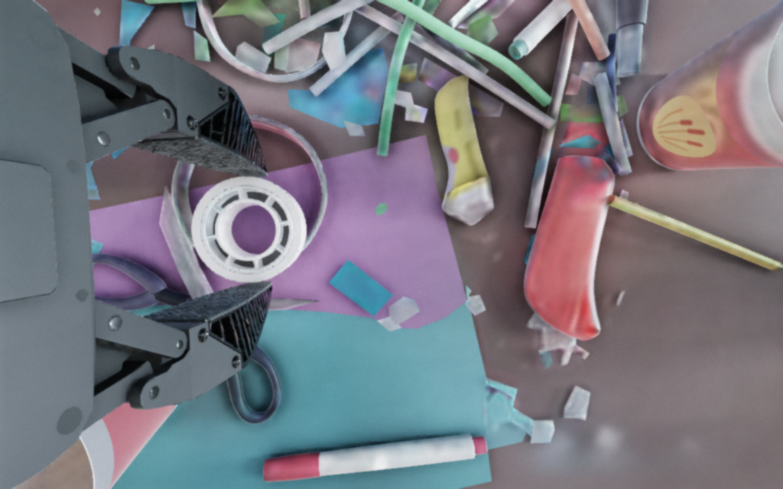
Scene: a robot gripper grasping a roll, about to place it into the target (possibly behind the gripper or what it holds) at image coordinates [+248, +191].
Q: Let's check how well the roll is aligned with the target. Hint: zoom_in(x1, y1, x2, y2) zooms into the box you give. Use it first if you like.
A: zoom_in(20, 69, 440, 489)
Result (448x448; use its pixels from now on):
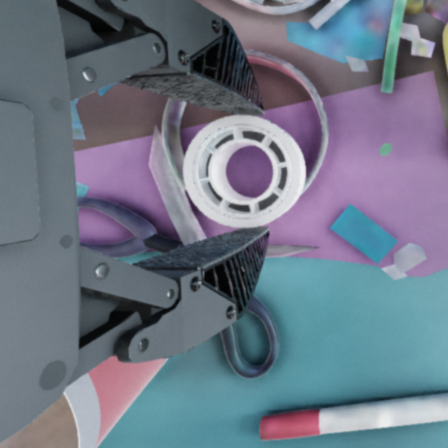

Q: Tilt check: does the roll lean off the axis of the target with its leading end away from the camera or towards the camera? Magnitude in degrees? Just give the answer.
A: 5° away

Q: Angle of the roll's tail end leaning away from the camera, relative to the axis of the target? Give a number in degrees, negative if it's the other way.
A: -5

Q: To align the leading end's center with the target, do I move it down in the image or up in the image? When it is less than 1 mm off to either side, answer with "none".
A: up

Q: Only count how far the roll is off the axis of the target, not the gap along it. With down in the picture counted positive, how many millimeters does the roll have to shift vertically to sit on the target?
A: -20.0 mm

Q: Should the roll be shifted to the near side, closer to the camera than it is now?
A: No

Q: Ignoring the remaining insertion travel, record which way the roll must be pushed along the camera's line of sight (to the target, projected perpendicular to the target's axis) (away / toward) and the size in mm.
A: Away, 10.3 mm

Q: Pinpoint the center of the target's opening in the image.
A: (244, 131)

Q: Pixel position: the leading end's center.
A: (253, 171)

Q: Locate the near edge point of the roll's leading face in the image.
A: (305, 179)

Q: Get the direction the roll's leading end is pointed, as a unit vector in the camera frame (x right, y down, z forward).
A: [-0.13, -0.04, 0.99]

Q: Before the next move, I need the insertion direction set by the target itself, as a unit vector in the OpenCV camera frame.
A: [-0.03, -0.04, 1.00]

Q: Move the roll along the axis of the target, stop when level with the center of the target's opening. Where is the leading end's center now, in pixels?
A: (258, 171)

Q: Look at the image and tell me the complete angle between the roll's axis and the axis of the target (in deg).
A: 5
